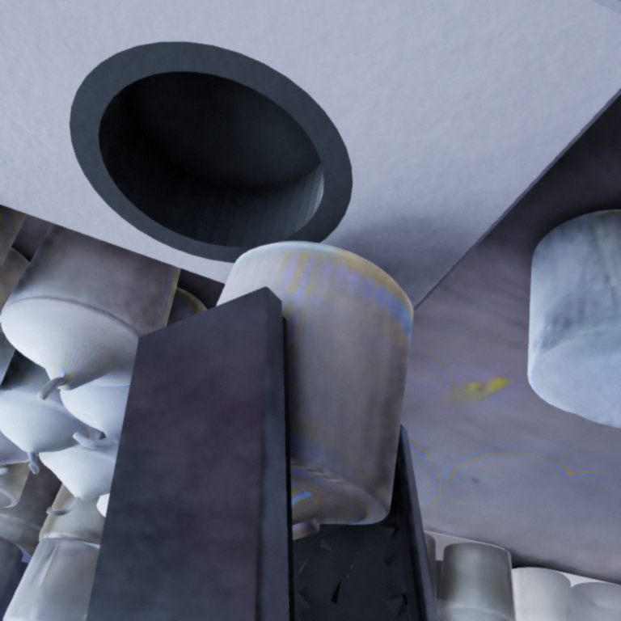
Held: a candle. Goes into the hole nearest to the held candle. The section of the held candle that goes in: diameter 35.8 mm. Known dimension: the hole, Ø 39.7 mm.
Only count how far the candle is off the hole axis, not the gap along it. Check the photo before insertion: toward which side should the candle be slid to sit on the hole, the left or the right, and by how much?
The left, 24.9 mm
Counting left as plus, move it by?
24.9 mm
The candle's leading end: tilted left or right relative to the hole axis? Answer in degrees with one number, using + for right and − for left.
4
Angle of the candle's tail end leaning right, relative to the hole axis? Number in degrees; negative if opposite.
-4
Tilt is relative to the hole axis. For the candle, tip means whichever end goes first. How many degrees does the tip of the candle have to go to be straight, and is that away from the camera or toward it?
8°, away from the camera
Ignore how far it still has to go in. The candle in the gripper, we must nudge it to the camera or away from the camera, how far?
To the camera, 12.4 mm.
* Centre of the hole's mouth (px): x=211, y=170
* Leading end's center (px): x=323, y=289
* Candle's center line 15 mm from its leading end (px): x=302, y=361
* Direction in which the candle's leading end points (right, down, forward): [0.26, -0.85, 0.46]
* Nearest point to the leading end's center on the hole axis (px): x=197, y=209
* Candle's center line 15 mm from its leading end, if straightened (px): x=311, y=358
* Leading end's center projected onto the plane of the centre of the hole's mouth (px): x=330, y=251
